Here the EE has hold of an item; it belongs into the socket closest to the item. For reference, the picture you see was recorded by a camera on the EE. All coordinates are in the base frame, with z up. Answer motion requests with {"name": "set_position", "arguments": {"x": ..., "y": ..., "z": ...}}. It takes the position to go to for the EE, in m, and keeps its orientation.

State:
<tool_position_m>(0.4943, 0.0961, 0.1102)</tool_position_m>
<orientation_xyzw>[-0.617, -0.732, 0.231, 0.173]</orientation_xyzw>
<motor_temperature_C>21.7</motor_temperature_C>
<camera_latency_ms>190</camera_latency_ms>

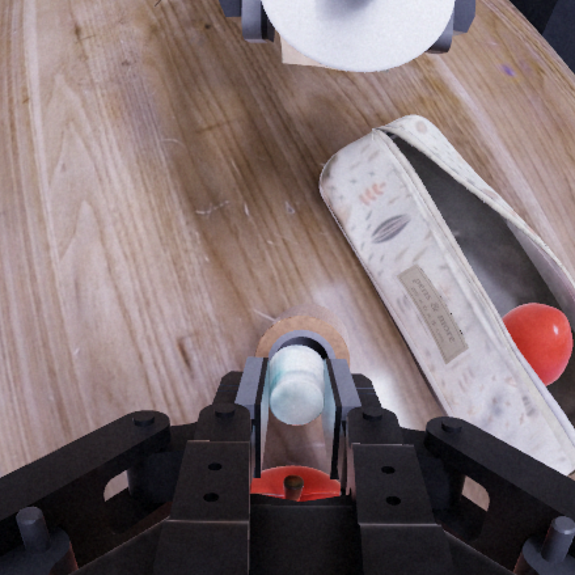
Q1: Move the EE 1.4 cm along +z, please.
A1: {"name": "set_position", "arguments": {"x": 0.4943, "y": 0.0961, "z": 0.1242}}
